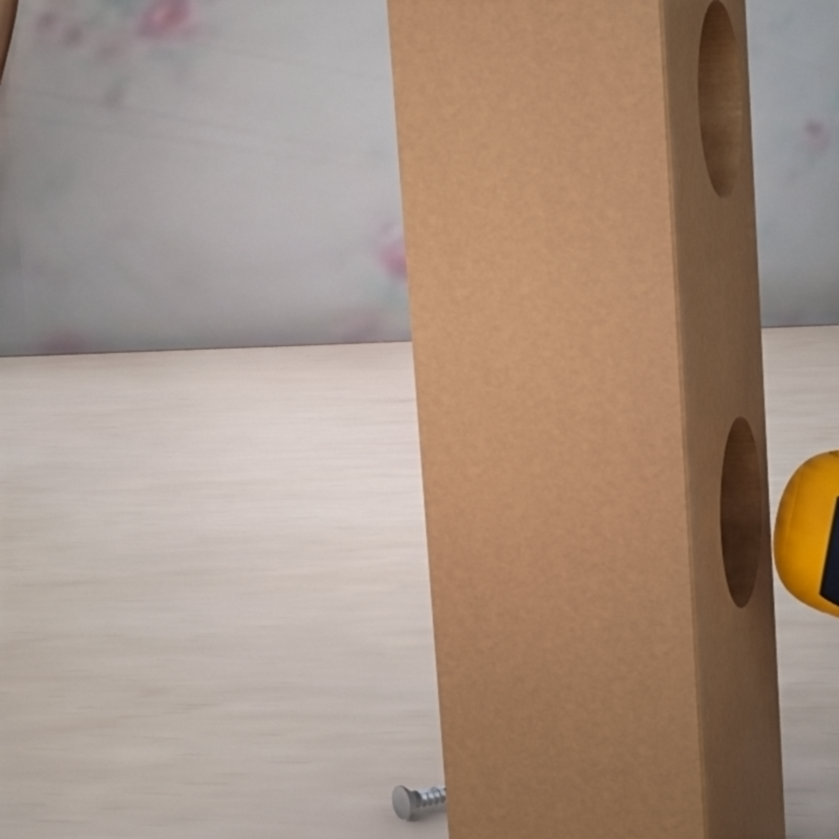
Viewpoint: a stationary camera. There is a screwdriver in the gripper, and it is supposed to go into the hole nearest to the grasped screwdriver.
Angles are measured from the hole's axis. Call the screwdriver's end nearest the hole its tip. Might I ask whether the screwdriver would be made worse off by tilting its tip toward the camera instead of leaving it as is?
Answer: Yes
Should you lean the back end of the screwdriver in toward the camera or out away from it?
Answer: toward
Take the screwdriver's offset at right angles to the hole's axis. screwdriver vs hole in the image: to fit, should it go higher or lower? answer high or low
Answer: high
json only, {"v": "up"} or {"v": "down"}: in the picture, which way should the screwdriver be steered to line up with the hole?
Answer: {"v": "up"}
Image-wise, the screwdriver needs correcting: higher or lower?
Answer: Higher
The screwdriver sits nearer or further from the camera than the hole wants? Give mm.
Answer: Nearer, 2.3 mm.
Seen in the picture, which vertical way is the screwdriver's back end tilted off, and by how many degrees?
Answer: Down, 10°
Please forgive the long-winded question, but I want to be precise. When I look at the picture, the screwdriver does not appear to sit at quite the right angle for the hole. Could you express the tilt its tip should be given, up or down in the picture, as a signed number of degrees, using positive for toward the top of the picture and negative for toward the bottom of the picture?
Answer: -10°
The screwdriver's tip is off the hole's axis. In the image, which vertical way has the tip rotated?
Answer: Up
